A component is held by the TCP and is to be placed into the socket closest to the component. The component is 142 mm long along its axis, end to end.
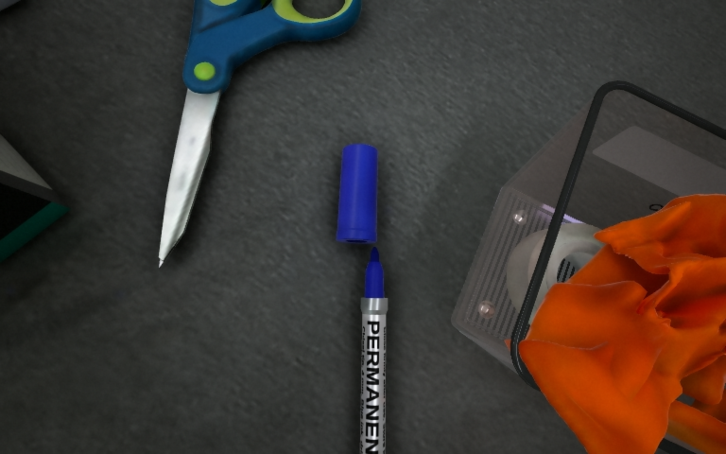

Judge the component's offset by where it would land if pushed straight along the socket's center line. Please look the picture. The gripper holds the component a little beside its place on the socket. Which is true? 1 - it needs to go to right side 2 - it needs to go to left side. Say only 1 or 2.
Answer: 2
